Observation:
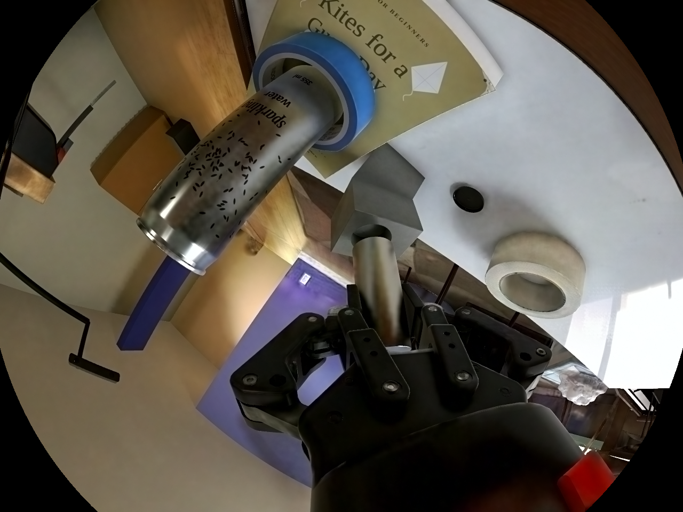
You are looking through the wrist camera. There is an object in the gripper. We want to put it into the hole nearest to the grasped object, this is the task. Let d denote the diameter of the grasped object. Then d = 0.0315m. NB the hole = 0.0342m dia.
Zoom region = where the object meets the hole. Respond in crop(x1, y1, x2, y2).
crop(250, 180, 450, 380)
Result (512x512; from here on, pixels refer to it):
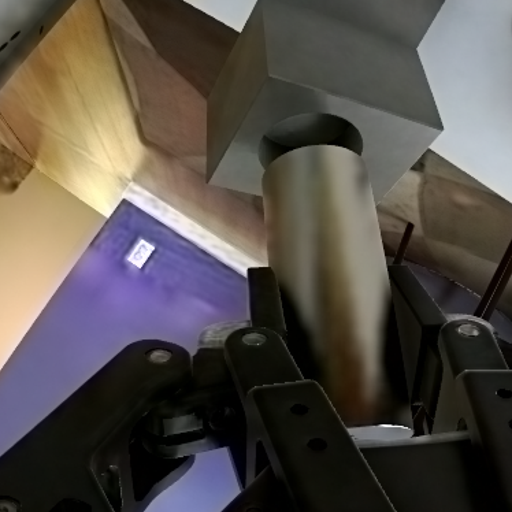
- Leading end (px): (314, 179)
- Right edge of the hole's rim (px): (363, 143)
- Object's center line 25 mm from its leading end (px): (325, 252)
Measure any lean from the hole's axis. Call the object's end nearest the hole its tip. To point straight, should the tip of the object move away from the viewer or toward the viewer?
away
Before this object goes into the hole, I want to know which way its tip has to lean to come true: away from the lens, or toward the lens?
Away from the lens
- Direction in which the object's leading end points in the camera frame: [-0.04, -0.81, 0.58]
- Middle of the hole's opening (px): (310, 150)
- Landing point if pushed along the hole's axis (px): (309, 135)
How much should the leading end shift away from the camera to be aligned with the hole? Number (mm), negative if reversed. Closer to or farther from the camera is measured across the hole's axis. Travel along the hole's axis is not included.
7.2
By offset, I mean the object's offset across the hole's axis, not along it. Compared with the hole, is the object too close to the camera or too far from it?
Too close
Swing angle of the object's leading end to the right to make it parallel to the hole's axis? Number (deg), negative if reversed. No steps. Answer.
1
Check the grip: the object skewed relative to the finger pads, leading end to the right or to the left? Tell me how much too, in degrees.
1° left
